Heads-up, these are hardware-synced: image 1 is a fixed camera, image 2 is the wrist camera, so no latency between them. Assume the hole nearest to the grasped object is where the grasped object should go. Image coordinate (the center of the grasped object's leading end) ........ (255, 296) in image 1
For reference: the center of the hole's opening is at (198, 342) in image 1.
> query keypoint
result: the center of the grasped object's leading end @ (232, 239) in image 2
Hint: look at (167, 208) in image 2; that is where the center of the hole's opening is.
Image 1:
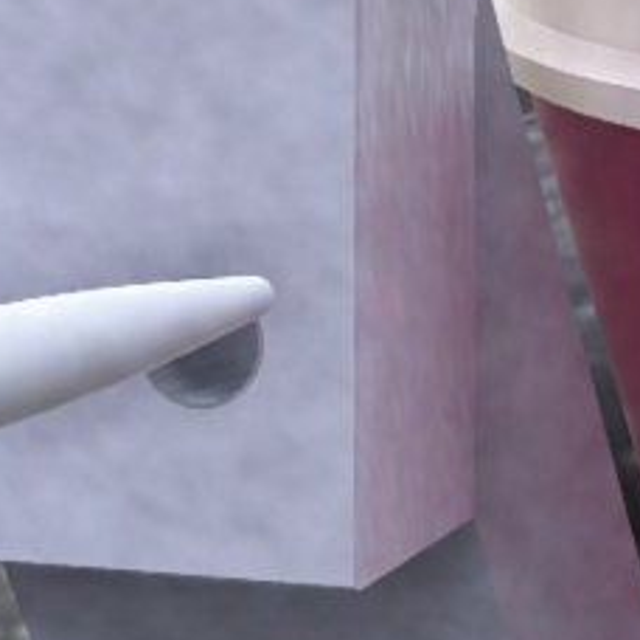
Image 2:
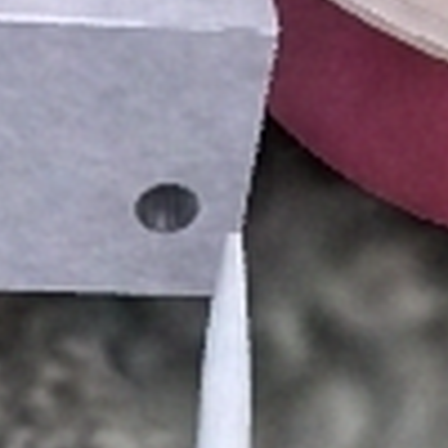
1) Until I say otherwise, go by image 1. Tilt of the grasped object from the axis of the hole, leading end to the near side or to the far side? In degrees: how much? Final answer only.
8.2° to the near side
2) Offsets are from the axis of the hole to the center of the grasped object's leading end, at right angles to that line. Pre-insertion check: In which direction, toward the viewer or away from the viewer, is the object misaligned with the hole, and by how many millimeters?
Toward the viewer, 7.4 mm
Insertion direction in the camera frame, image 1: [0.45, -0.04, 0.89]
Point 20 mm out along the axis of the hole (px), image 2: (180, 314)
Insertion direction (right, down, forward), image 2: [-0.11, -0.65, 0.75]
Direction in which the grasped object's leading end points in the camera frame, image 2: [0.03, -0.69, 0.72]
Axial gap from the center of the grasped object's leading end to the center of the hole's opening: 10.0 mm
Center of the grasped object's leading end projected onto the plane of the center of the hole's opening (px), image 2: (223, 188)
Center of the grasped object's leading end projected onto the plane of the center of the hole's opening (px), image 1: (303, 288)
